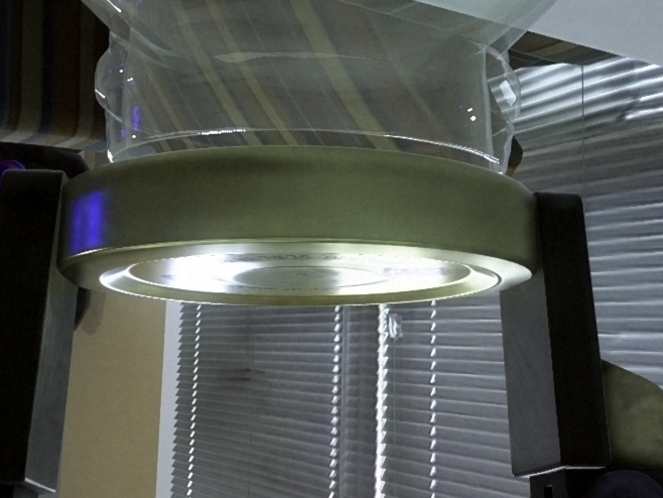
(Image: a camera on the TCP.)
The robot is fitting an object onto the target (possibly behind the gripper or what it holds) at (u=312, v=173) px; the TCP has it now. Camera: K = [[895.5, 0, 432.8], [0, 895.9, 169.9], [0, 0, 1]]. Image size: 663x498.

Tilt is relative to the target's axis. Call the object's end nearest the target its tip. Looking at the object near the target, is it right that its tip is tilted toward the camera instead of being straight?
No
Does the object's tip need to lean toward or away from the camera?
It needs to lean toward the camera.
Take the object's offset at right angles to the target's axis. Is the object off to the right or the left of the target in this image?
The left
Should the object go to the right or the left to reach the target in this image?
The right
